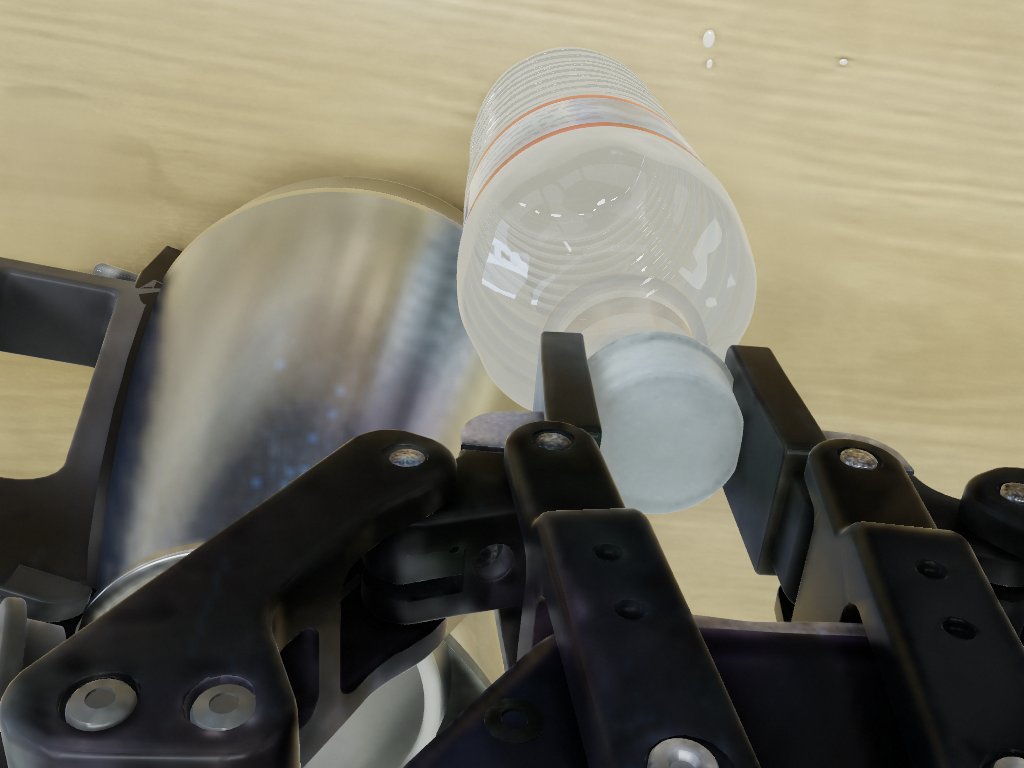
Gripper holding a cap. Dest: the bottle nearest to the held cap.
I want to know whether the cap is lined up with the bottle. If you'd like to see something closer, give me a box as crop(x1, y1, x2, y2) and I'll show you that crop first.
crop(470, 280, 720, 530)
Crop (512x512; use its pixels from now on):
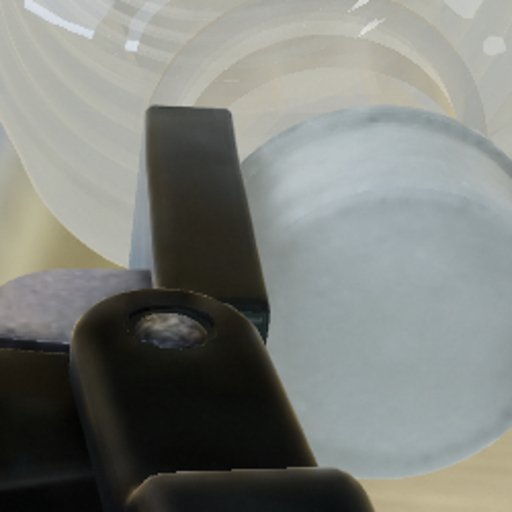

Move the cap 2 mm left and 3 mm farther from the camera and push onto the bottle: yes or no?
No. That move goes the wrong way. Shift the cap 2 mm left and 3 mm closer to the camera. Then slide it straight on.

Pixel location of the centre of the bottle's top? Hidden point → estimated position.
[328, 208]

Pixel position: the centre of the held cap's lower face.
[369, 266]

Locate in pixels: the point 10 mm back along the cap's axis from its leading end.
[388, 327]

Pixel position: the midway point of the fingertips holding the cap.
[360, 226]

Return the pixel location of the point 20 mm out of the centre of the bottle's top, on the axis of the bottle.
[359, 325]

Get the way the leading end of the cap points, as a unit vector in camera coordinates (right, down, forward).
[-0.02, -0.44, 0.90]

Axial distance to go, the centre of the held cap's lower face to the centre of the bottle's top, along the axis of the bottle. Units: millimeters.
6 mm

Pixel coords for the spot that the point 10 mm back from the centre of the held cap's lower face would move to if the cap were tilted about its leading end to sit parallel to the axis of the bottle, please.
[387, 326]

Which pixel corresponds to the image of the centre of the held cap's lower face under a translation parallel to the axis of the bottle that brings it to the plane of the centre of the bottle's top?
[359, 233]
